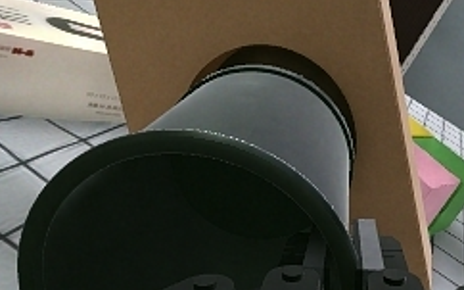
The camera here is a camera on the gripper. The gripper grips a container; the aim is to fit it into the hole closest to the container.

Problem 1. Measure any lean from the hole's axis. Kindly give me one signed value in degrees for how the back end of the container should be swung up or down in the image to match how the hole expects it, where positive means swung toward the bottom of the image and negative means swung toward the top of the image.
-4°

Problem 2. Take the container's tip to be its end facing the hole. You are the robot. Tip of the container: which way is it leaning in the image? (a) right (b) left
b

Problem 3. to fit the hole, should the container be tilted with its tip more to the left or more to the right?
right

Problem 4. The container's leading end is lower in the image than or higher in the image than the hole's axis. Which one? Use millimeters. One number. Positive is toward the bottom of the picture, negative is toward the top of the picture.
5.5

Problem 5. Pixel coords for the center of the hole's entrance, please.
(264, 137)

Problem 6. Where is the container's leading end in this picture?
(259, 157)

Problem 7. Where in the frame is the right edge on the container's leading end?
(353, 158)

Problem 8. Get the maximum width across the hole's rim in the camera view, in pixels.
186

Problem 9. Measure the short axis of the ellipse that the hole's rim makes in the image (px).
169

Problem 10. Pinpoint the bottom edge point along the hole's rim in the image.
(267, 223)

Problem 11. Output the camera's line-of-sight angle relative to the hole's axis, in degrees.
25

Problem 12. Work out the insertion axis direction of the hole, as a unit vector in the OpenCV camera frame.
[0.21, -0.21, 0.95]

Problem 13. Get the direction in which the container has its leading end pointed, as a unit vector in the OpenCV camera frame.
[0.05, -0.28, 0.96]

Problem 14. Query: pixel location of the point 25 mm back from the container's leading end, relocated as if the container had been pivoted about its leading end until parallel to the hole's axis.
(237, 177)

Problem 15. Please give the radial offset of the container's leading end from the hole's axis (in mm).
5.7

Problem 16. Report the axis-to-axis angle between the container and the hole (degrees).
10
